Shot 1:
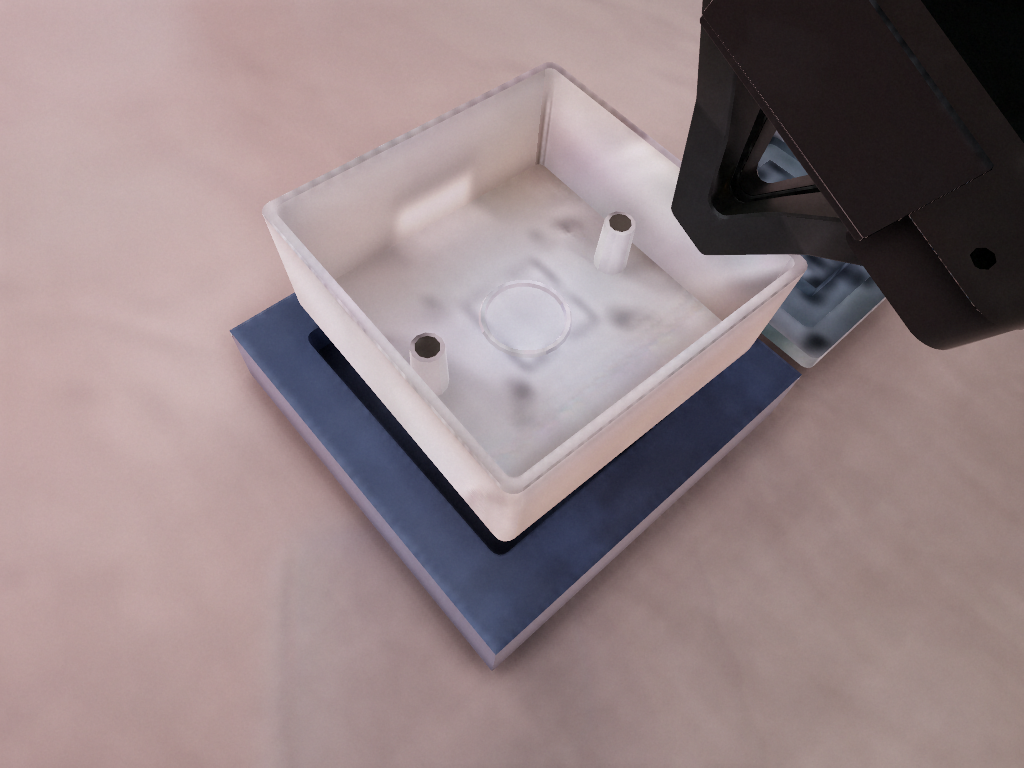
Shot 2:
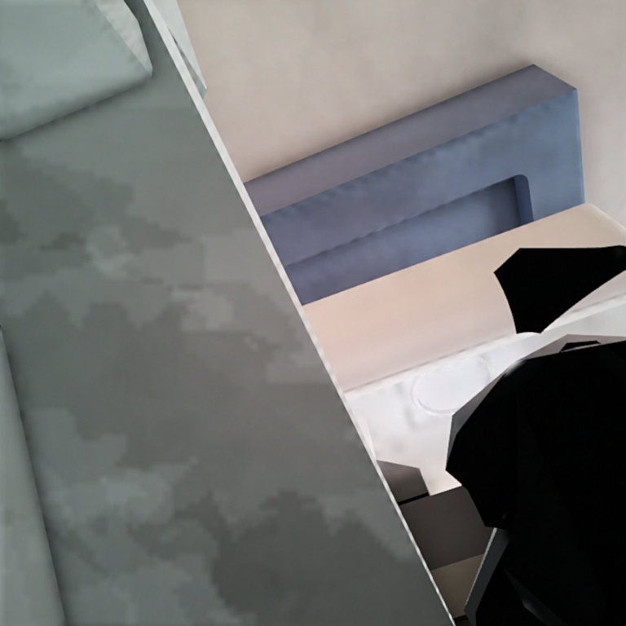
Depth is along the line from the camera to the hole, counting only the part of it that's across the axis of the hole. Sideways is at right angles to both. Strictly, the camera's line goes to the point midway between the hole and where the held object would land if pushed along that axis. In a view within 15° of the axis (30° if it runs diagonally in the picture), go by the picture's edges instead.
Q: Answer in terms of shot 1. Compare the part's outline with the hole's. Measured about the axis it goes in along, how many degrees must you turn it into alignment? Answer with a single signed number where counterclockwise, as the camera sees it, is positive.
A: +1.5 degrees
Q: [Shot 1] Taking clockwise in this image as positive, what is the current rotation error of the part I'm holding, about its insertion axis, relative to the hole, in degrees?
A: +1.5°
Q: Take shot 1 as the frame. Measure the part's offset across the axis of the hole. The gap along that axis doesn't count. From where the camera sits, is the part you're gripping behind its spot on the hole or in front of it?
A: In front
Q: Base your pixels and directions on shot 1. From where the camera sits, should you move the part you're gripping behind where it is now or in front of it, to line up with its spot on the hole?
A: Behind
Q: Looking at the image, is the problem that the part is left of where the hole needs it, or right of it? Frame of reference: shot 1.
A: It's right of it.
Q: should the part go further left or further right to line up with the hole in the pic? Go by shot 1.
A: further left
